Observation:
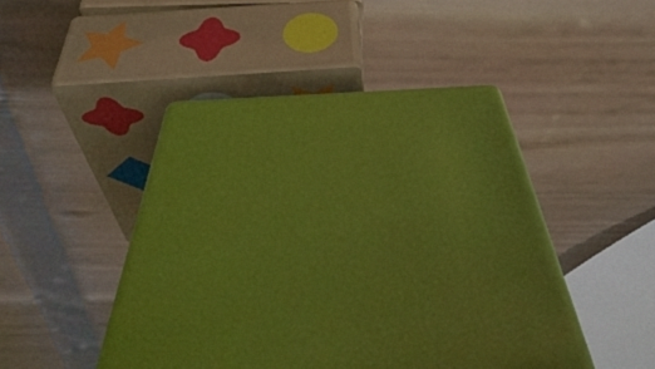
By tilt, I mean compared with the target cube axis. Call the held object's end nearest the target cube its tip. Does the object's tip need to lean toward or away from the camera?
It needs to lean toward the camera.

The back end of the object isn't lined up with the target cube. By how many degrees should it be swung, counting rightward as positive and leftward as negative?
+2°

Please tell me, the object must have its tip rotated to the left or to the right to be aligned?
To the left.

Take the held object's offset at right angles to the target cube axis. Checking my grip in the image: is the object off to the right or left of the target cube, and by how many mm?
Right, 21.7 mm
